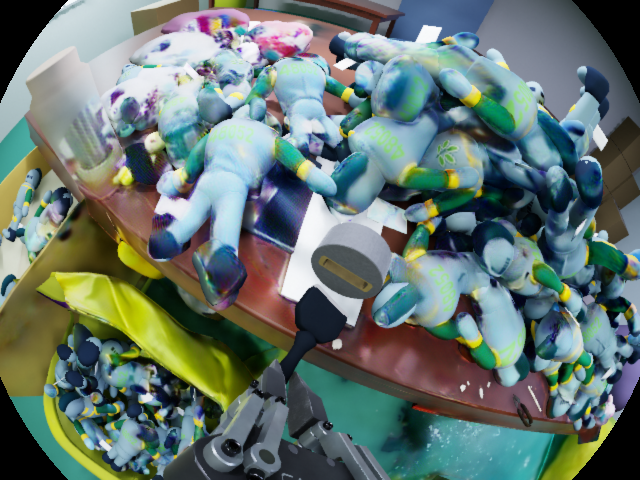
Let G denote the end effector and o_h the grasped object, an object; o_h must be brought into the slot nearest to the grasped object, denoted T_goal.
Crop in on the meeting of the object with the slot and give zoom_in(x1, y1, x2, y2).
zoom_in(220, 210, 430, 420)
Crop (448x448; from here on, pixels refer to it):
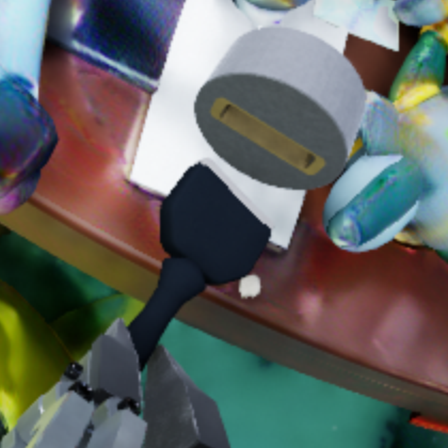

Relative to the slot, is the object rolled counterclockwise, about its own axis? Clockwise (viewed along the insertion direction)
no

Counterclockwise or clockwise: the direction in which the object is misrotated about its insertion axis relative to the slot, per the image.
clockwise

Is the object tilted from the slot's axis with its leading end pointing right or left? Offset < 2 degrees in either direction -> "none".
right

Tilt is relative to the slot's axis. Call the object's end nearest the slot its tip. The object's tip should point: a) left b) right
a

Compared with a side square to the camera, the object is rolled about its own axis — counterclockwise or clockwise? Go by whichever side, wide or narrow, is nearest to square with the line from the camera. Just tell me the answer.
clockwise

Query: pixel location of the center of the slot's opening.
[267, 137]

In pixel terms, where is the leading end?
[237, 193]

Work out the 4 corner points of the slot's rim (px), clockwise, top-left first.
[227, 102], [317, 157], [304, 170], [218, 117]

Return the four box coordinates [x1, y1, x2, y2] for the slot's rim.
[218, 102, 317, 170]

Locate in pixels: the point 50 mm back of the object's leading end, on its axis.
[170, 292]

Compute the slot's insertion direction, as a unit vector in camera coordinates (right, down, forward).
[0.44, -0.61, 0.66]

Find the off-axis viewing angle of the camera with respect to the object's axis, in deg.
60 degrees

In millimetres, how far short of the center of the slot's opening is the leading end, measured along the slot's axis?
32.1 mm

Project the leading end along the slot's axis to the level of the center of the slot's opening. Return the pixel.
[267, 137]

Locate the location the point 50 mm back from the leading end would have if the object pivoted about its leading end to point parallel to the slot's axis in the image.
[178, 297]
